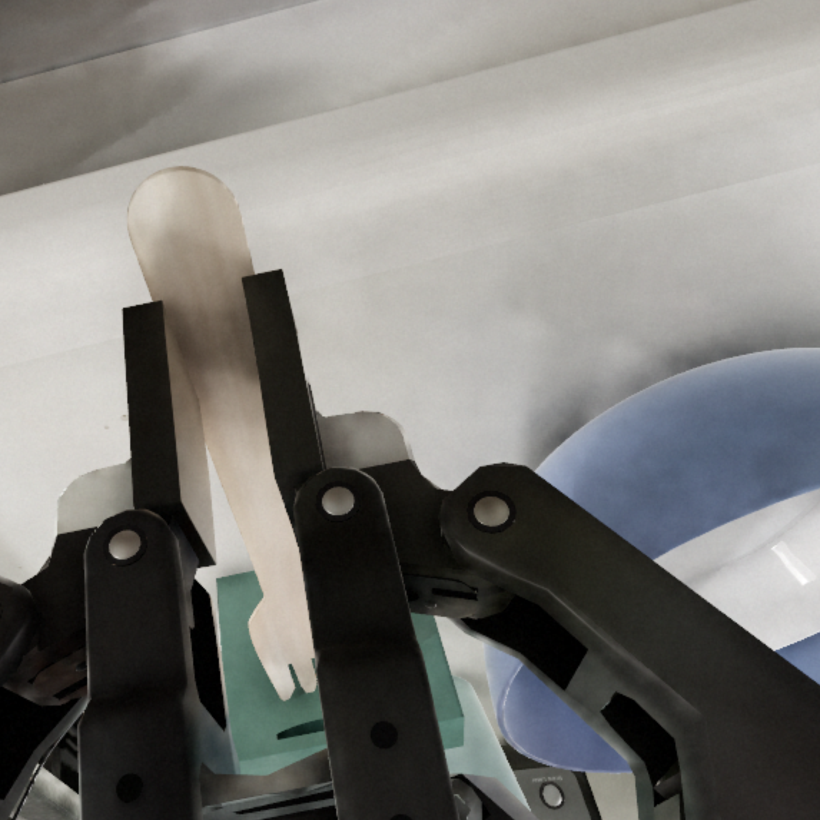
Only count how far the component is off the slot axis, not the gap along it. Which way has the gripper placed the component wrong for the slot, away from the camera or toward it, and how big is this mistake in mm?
Away from the camera, 9.9 mm.

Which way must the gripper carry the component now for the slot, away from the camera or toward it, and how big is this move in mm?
Toward the camera, 9.9 mm.

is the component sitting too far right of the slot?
yes

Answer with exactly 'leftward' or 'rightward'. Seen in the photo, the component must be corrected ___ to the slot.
leftward

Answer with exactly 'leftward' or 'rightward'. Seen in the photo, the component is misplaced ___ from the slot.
rightward
